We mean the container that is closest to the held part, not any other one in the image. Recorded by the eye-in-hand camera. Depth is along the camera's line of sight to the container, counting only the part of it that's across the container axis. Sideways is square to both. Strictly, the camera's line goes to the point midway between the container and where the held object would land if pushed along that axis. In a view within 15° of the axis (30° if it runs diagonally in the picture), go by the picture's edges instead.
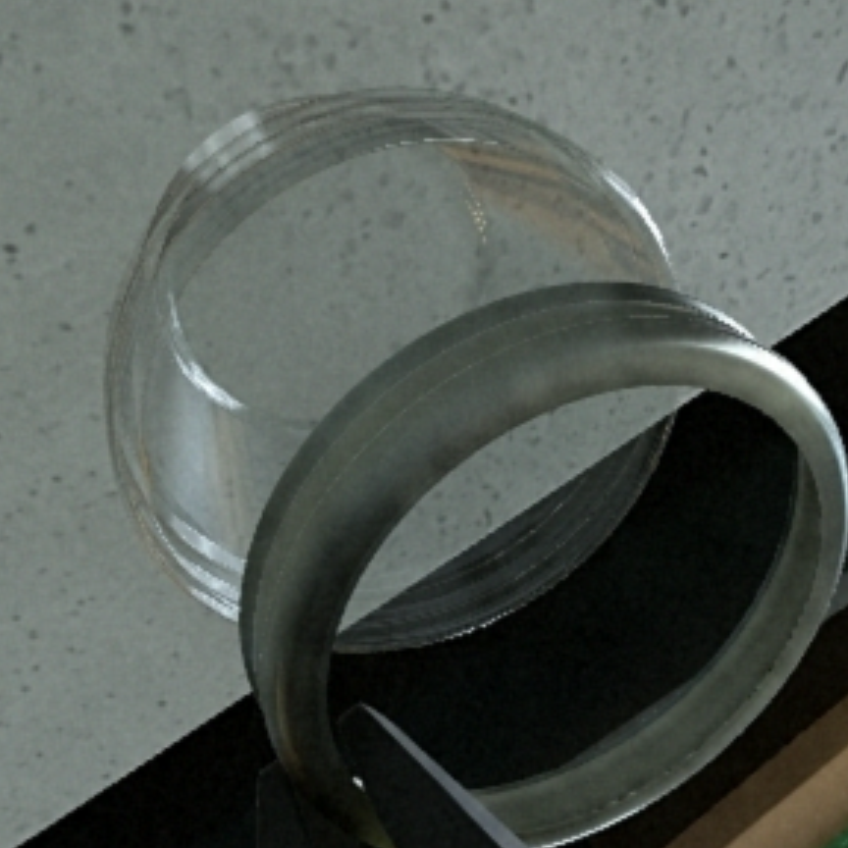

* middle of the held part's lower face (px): [551, 572]
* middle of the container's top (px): [439, 429]
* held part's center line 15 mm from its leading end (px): [599, 636]
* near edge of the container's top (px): [258, 178]
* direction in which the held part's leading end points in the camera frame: [-0.40, -0.46, 0.79]
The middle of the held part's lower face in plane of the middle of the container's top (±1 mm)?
no
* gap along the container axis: 10.8 mm
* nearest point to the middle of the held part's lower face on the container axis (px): [466, 468]
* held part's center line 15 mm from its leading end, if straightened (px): [599, 639]
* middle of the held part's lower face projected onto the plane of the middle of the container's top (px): [521, 531]
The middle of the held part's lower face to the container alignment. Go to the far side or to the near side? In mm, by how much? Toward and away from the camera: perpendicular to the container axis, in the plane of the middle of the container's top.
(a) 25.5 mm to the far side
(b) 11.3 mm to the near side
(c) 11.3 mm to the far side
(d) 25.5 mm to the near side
d
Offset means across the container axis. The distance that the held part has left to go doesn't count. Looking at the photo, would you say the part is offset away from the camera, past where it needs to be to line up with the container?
Yes
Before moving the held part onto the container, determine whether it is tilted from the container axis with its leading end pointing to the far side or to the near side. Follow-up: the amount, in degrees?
far side, 2°
